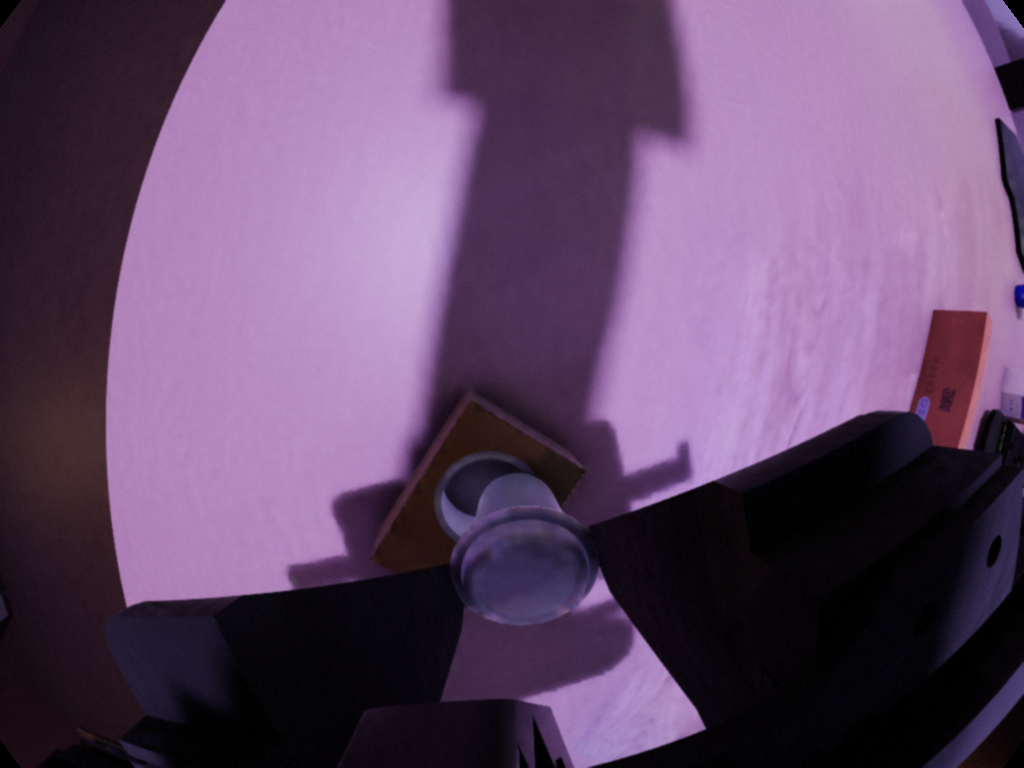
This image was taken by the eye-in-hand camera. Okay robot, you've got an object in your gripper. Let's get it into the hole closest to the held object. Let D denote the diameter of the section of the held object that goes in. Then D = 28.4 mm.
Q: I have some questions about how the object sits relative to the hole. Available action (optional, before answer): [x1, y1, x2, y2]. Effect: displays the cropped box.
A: [410, 350, 640, 580]
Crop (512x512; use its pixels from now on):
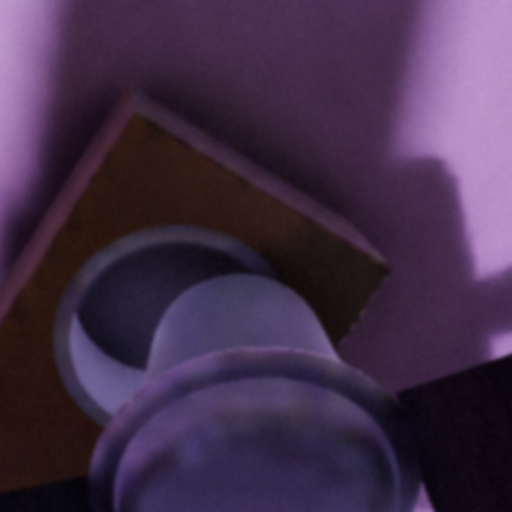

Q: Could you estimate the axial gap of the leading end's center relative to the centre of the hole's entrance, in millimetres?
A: 1.5 mm

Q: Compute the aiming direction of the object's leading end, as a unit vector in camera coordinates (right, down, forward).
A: [-0.05, -0.22, 0.98]

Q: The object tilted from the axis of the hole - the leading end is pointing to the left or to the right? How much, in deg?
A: Right, 6°

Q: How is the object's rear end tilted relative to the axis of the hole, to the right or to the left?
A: Left

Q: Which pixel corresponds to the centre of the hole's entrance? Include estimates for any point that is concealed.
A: [175, 340]

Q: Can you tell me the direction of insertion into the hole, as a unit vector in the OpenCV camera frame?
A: [-0.14, -0.13, 0.98]

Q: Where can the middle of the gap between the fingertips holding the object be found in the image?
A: [252, 459]

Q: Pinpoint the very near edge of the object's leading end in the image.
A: [216, 273]

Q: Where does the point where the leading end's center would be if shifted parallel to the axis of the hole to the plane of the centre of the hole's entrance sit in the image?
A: [236, 341]

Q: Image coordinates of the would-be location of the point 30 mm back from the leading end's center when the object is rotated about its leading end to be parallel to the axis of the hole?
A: [274, 443]

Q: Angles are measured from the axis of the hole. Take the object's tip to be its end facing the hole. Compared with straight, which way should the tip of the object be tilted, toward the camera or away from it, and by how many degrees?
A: Away from the camera, 3°

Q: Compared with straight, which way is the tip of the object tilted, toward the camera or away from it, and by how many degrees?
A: Toward the camera, 3°

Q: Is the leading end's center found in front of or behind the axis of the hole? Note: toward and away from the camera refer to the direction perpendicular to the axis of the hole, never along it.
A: Behind

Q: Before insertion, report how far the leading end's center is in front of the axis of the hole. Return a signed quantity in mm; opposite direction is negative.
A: -2.8

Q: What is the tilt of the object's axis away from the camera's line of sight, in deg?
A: 29°

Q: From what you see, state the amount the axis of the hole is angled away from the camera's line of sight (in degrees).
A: 24°

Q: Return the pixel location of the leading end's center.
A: [237, 345]
